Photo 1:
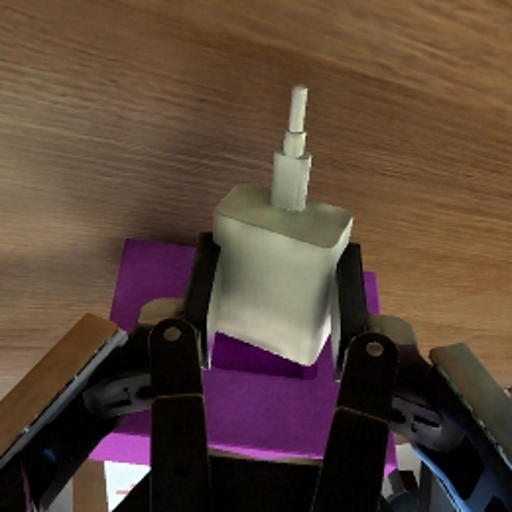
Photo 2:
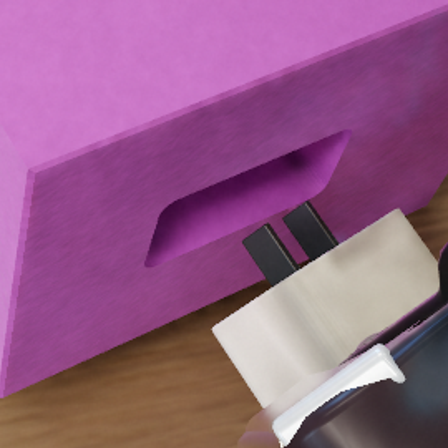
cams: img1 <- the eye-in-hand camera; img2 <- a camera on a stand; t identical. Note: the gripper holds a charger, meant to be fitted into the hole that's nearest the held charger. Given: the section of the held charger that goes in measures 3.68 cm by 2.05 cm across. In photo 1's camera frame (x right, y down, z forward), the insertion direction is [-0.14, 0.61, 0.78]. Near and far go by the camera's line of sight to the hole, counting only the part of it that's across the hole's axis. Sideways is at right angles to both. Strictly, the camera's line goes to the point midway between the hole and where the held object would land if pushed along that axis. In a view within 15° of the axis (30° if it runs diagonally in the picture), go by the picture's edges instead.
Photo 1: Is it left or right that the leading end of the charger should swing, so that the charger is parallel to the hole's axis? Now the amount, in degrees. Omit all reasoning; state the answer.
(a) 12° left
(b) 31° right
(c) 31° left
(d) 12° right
a
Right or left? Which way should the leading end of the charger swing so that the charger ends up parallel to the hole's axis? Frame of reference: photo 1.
left
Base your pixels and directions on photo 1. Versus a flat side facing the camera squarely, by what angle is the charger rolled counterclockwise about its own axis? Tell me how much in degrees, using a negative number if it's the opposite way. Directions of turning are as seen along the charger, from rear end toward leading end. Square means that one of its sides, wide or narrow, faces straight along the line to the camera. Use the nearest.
-19
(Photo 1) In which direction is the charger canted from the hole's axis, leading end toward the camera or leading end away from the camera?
toward
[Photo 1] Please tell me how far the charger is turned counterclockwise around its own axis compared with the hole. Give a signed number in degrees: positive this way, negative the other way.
-25
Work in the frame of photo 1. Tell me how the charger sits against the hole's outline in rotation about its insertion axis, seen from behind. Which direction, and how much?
Clockwise, 25 degrees
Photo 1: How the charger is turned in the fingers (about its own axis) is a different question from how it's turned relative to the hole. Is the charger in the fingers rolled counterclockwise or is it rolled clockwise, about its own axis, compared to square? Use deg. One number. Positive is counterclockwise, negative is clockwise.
-21
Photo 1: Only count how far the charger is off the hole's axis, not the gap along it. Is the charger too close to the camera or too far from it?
Too close
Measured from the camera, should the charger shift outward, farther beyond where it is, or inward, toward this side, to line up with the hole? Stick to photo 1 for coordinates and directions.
Outward
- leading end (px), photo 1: (268, 346)
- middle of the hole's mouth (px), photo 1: (265, 346)
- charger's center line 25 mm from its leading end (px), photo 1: (274, 292)
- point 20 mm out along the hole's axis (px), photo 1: (277, 318)
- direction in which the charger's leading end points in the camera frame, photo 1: [-0.02, 0.80, 0.61]
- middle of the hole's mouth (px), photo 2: (247, 199)
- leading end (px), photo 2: (275, 219)
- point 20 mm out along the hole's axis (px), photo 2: (314, 295)
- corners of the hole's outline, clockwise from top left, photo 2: (162, 205), (357, 124), (322, 193), (141, 272)
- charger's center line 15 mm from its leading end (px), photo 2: (328, 297)
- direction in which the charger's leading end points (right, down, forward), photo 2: [-0.54, -0.82, 0.21]
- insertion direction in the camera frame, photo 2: [-0.46, -0.75, 0.47]
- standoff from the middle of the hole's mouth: 7 mm
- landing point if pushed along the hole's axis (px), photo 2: (252, 188)
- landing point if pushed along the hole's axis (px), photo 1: (264, 355)
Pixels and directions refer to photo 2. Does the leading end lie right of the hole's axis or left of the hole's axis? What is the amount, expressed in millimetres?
right, 2 mm
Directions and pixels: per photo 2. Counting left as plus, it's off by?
-2 mm
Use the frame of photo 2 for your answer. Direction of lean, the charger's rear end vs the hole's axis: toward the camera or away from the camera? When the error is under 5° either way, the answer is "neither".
away
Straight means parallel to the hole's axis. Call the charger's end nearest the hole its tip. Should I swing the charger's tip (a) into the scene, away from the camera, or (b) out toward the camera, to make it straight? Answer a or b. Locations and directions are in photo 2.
a
